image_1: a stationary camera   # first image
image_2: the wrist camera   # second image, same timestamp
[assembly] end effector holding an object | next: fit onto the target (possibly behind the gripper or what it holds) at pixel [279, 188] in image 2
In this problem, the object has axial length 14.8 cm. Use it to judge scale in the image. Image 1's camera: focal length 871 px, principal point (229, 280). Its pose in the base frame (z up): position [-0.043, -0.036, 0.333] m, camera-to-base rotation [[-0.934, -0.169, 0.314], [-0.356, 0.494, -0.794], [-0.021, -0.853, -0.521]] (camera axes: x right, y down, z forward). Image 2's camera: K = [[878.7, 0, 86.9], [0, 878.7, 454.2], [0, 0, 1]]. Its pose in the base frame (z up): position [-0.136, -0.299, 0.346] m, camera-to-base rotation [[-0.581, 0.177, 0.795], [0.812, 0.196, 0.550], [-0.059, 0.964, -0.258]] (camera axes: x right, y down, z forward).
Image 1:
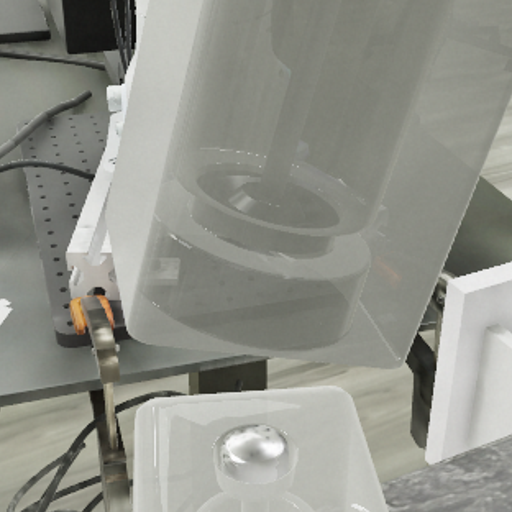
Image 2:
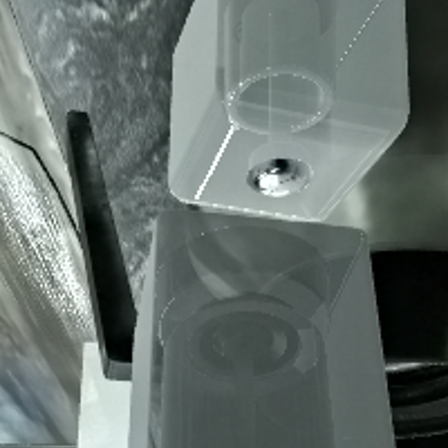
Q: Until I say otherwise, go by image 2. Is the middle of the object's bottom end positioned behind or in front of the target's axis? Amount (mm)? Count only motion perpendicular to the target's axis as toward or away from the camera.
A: in front, 2.3 mm
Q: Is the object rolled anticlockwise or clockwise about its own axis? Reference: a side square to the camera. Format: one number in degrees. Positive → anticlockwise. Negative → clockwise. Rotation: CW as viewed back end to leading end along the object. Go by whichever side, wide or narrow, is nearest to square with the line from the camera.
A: -14
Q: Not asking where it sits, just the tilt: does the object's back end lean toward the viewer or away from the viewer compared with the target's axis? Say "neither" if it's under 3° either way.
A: toward
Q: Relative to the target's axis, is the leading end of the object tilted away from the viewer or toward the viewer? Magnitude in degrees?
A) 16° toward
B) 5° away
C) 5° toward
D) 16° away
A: D
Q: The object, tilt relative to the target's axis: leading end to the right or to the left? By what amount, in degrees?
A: left, 2°
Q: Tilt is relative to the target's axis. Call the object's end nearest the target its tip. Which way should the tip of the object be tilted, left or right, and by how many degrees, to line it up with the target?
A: Right, 2 degrees
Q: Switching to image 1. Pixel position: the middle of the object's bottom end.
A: (242, 287)
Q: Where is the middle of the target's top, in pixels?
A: (254, 440)
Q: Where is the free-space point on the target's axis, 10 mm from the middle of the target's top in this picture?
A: (254, 398)
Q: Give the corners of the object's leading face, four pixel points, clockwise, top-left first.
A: (102, 213), (324, 245), (408, 374), (127, 345)
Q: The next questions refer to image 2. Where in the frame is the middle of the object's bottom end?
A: (241, 288)
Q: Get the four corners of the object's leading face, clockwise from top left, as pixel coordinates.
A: (158, 204), (371, 226), (309, 357), (132, 339)
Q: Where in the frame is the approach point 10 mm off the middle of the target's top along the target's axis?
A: (279, 224)
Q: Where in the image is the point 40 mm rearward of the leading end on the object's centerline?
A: (245, 427)
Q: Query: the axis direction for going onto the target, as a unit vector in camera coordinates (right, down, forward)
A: [0.06, -0.96, 0.26]
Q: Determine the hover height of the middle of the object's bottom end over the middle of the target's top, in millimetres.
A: 28.2 mm
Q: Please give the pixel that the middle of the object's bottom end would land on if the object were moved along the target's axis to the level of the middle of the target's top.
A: (242, 184)
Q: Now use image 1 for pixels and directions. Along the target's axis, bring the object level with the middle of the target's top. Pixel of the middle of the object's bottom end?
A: (244, 409)
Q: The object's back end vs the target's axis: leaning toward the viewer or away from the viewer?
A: away
